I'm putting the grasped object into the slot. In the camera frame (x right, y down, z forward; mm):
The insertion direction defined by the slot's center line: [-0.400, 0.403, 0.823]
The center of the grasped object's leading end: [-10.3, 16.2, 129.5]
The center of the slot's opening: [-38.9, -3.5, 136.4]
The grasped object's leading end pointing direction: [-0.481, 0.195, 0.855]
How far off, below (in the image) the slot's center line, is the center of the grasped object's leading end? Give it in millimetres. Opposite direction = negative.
+20.7
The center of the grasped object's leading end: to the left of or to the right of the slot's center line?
right
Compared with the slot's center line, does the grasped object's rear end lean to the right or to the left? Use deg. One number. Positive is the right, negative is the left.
+6
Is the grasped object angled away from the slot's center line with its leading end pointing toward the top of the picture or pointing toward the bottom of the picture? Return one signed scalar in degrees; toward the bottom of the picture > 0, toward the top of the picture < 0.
-12
